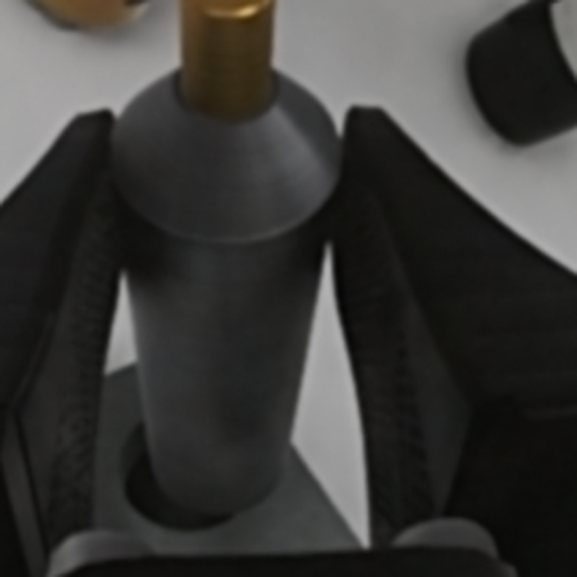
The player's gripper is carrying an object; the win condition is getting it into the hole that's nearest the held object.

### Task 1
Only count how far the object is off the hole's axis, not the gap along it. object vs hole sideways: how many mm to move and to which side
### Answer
6 mm, left
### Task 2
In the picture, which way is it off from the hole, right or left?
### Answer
right
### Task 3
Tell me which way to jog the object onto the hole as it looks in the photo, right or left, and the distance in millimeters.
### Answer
Left, 6 millimeters
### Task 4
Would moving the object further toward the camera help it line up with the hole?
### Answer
Yes
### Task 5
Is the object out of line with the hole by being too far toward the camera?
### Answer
No
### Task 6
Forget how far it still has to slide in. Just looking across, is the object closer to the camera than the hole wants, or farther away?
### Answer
farther away
